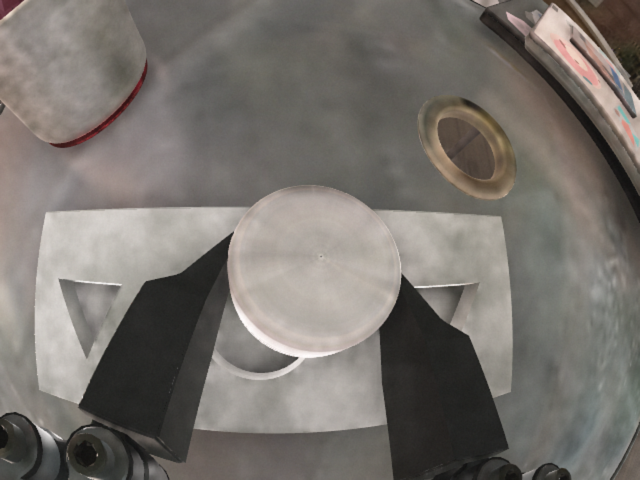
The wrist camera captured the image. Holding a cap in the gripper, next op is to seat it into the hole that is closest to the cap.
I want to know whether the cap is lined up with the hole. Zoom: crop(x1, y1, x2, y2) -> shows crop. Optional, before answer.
crop(140, 120, 470, 450)
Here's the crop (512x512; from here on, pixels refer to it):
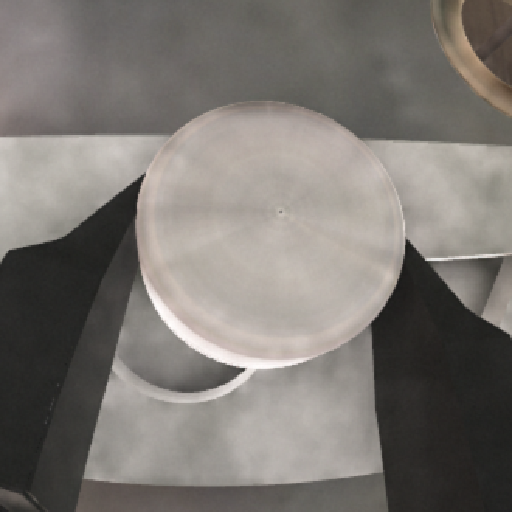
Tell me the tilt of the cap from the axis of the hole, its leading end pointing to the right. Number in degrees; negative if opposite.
-5
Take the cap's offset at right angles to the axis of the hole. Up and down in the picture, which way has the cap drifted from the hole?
Up
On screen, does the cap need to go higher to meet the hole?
No
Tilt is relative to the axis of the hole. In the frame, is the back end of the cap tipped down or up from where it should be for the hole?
up
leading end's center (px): [259, 250]
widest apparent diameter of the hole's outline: 190 px
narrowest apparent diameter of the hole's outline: 184 px
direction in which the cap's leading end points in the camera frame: [-0.21, 0.43, 0.88]
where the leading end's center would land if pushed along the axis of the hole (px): [251, 258]
